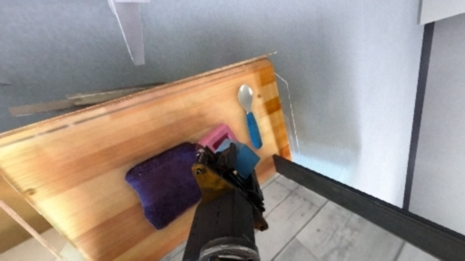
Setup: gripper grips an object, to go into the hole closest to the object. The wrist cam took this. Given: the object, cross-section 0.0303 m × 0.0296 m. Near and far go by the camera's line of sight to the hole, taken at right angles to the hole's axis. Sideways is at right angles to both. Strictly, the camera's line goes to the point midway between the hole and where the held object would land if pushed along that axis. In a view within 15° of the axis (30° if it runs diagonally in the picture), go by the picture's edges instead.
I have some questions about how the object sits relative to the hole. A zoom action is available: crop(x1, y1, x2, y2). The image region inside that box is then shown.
crop(190, 100, 290, 200)
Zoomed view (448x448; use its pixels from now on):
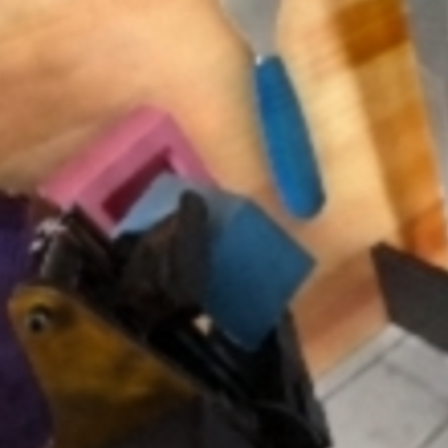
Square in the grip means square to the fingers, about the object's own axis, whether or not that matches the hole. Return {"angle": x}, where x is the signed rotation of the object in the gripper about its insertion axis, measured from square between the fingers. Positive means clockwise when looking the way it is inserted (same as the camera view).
{"angle": -6}
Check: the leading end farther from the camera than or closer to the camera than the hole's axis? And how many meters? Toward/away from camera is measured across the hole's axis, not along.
0.005 m closer
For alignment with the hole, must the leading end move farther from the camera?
yes
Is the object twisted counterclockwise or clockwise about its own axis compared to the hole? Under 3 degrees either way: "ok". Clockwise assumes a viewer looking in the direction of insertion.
counterclockwise
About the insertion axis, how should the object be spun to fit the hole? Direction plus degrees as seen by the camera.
CW 10°
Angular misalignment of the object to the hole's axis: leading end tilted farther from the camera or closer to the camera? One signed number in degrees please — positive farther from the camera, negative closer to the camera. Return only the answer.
7
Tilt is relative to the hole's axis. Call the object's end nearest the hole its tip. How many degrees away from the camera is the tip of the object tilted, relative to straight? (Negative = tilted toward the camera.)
7°
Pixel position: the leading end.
(165, 230)
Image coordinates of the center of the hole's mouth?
(158, 205)
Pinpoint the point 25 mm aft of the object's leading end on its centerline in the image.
(195, 246)
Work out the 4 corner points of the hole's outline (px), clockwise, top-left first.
(98, 204), (167, 143), (211, 206), (148, 266)
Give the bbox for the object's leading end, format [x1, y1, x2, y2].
[105, 169, 221, 290]
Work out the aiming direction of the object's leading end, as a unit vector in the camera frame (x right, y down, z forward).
[-0.40, -0.07, 0.91]
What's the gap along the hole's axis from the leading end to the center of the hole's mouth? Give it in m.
Unclear at this size: roughly 0.002 to 0.028 m. A closer look would help.
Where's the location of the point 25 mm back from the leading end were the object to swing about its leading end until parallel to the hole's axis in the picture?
(202, 252)
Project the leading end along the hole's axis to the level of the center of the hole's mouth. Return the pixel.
(138, 213)
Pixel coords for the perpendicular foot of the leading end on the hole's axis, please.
(186, 221)
